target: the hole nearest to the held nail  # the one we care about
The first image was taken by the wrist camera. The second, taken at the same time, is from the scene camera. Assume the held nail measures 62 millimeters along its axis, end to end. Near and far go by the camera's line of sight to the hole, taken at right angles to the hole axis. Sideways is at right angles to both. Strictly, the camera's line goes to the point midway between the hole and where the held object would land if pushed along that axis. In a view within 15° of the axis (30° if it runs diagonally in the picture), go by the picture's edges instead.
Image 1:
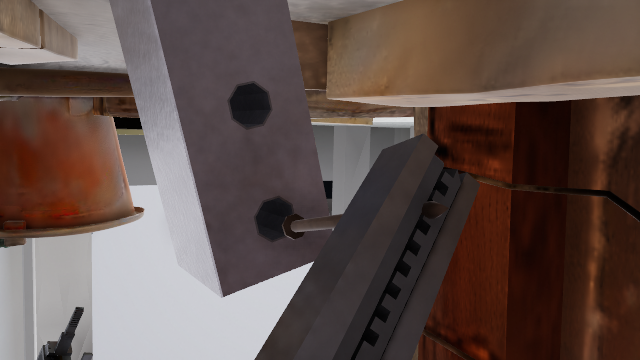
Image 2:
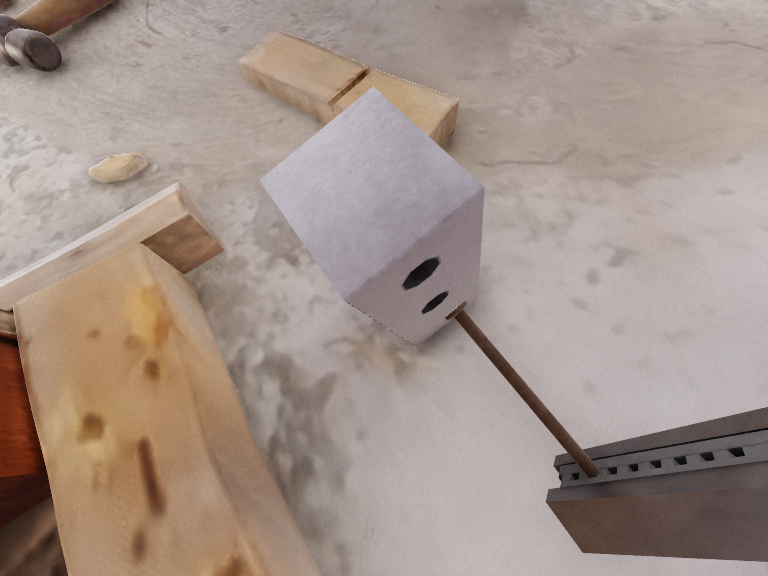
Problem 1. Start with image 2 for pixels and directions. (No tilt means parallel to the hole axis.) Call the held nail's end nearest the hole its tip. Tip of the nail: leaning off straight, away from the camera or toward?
Toward
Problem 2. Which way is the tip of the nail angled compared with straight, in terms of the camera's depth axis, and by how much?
Toward the camera, 13°
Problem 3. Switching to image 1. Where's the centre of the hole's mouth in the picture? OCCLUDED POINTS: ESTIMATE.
(275, 219)
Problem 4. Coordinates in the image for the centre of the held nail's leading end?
(293, 226)
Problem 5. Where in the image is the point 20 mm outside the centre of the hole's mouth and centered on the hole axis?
(310, 230)
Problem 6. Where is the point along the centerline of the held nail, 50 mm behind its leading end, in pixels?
(405, 213)
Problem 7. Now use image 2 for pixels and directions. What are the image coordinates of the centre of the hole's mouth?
(421, 273)
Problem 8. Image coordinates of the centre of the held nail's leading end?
(454, 309)
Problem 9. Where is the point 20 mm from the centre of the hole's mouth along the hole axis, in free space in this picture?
(475, 337)
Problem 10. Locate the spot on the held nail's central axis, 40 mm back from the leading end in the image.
(576, 452)
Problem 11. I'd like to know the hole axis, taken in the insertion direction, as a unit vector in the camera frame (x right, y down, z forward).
[-0.57, -0.73, 0.37]
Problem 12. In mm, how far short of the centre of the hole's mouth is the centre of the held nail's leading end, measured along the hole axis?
12 mm
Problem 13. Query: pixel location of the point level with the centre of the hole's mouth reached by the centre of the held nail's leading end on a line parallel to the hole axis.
(423, 272)
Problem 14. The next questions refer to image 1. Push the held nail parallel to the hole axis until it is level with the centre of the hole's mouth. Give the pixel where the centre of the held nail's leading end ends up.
(273, 219)
